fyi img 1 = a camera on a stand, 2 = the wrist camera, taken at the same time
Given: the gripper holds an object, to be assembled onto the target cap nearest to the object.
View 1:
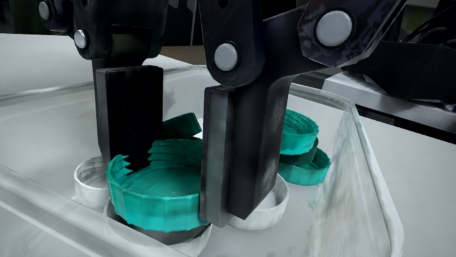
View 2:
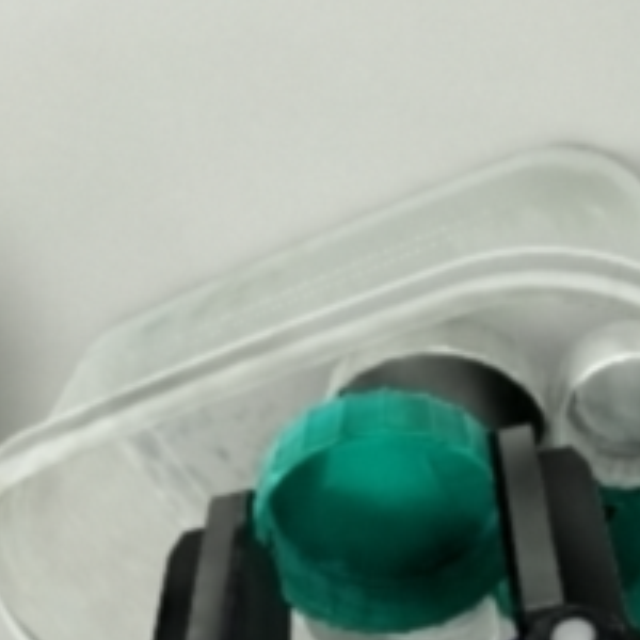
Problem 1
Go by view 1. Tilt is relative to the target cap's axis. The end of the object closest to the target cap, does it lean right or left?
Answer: It leans right.
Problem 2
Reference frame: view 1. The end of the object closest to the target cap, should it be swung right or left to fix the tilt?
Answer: It should be swung left.
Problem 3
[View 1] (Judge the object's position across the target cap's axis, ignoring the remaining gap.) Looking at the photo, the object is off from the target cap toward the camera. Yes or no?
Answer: Yes
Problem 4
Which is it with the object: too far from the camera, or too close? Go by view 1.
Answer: Too close to the camera, 6.1 mm.
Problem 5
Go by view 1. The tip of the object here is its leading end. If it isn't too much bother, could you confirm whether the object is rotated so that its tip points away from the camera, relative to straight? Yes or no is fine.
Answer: No
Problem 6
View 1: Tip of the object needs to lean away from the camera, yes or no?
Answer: Yes
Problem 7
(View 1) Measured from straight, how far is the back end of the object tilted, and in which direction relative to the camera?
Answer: 4.6°, away from the camera
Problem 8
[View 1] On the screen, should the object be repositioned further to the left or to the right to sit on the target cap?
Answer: It should be repositioned further to the left.
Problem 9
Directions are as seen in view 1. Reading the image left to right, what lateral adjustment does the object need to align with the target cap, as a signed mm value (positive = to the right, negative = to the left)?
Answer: -4.1 mm
